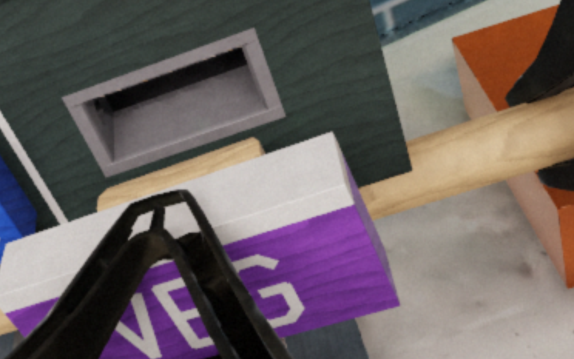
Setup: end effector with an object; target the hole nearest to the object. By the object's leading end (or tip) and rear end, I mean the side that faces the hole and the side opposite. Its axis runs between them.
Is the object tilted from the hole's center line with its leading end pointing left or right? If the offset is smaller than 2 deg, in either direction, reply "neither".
Right
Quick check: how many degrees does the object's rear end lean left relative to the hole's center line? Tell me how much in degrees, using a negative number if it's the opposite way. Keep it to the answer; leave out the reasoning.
+6
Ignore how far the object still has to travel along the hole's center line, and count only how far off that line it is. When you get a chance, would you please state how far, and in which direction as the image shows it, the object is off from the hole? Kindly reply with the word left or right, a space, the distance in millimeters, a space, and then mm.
right 1 mm
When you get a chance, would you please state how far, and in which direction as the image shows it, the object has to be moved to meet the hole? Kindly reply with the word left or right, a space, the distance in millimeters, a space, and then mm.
left 1 mm
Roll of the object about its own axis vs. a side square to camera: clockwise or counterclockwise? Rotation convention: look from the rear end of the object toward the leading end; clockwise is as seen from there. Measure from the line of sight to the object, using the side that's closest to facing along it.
Counterclockwise
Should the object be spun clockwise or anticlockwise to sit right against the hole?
clockwise
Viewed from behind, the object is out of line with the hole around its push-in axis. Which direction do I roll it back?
Clockwise
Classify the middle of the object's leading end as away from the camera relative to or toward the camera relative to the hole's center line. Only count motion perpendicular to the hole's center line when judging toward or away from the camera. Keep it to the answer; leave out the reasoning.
Away
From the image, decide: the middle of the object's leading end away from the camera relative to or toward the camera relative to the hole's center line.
Away
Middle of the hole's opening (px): [174, 107]
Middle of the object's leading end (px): [191, 186]
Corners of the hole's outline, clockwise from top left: [82, 104], [242, 46], [266, 110], [113, 162]
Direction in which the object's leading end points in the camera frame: [0.06, -0.58, 0.81]
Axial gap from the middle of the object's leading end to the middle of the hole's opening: 22 mm
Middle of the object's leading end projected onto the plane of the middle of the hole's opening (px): [183, 131]
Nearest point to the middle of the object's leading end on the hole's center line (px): [182, 160]
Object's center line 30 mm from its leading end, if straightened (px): [206, 280]
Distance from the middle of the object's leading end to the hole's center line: 8 mm
